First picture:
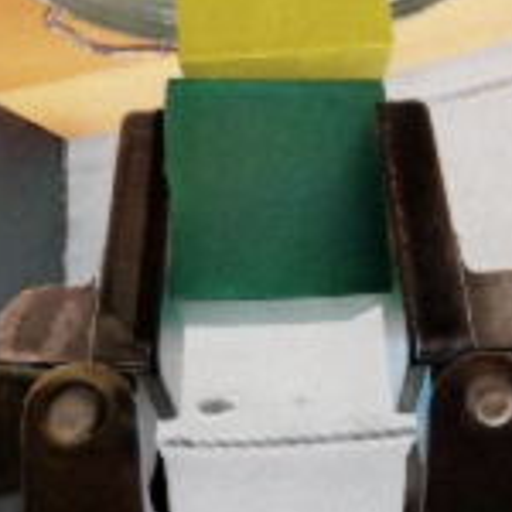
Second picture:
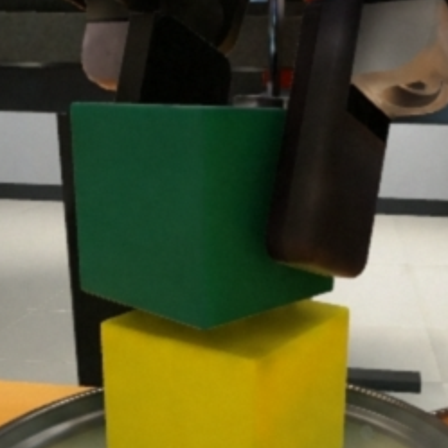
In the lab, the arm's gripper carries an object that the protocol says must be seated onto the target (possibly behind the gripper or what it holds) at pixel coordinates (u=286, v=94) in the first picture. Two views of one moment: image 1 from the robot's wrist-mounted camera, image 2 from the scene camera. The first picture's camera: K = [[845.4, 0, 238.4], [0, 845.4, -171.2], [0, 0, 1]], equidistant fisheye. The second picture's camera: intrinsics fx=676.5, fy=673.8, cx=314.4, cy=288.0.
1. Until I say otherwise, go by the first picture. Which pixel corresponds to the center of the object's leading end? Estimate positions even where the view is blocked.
(261, 116)

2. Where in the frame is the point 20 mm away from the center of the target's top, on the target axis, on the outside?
(296, 226)

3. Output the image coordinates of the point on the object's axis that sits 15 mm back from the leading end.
(266, 215)

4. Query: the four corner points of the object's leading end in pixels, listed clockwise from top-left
(165, 75), (385, 76), (336, 147), (156, 147)

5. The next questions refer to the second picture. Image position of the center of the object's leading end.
(209, 291)

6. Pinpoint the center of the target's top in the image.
(231, 313)

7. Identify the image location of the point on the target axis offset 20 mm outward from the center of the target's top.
(230, 189)

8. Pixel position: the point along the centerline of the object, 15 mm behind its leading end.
(209, 199)

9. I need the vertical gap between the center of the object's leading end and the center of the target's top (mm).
3.1

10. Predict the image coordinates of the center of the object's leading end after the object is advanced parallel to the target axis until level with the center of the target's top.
(210, 309)

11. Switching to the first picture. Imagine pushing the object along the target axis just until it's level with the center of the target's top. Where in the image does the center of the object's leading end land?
(260, 97)

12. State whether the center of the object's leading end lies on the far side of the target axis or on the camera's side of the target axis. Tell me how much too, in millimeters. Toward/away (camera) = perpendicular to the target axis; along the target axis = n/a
0.4 mm to the far side

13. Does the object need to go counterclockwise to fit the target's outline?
Yes

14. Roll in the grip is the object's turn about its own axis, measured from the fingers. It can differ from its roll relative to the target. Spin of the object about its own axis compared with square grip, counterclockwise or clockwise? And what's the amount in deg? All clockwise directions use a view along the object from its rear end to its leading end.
11° clockwise

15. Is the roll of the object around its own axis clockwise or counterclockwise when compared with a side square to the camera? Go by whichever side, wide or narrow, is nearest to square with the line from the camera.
Clockwise

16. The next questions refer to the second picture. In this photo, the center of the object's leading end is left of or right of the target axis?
Left

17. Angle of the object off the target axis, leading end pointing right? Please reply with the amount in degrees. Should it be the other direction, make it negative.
0
